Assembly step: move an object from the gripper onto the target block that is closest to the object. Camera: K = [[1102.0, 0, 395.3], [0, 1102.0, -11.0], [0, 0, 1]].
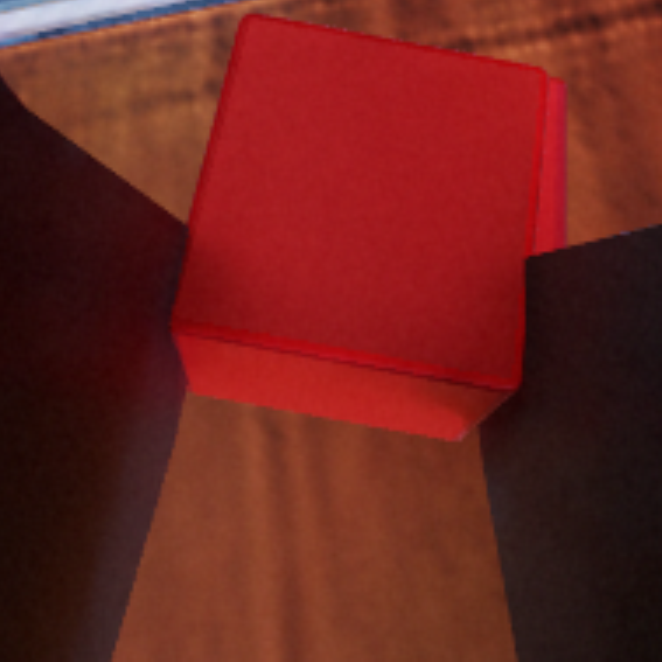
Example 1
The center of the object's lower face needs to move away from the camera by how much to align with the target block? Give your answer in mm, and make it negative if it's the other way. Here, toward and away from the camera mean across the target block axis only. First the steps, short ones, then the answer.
Leading end at (347, 276), target block at (452, 171)
Gap along the axis ≈ 14.1 mm
Pushed straight on, it lands at (359, 314)
Its miss has a component of 126.9 px nearer to the camera
Scale that way ≈ 7.77 px/mm
Offset = 126.9 / 7.77 = 16.3 mm
=> 16.3
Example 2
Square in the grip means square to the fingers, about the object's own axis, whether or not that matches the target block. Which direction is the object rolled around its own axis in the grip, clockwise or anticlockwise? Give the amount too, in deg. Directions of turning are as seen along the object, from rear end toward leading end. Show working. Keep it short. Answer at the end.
Across its leading end, its midline runs from (214, 251) to (480, 300)
Square in the fingers, that would run from (211, 264) to (481, 288)
So it's rolled about 5° clockwise
=> 5° clockwise
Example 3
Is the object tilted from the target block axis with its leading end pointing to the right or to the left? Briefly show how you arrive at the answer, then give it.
Leading end at (347, 276)
20 mm back along its center line: (362, 218)
If it were straight, that would be at (326, 207)
The difference has a component of 34.2 px to the right
At about 10.72 px/mm, that's 34.2 / 10.72 = 3.2 mm
Its rear end leans asin(3.2 / 20) = 9° that way, so its leading end points to the left
=> left
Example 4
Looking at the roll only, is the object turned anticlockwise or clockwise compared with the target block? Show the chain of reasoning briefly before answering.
Across its leading end, its midline runs from (214, 251) to (480, 300)
Matched to the target block, that would run from (212, 260) to (481, 291)
So it's rolled about 4° clockwise
=> clockwise
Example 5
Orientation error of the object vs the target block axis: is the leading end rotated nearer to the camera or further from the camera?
further
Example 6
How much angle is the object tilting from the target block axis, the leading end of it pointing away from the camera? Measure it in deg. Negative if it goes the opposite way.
5
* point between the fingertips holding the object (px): (332, 295)
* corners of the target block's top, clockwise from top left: (350, 64), (567, 74), (567, 292), (325, 277)
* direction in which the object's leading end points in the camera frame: [-0.11, 0.49, 0.86]
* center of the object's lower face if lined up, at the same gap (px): (449, 122)
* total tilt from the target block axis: 10°
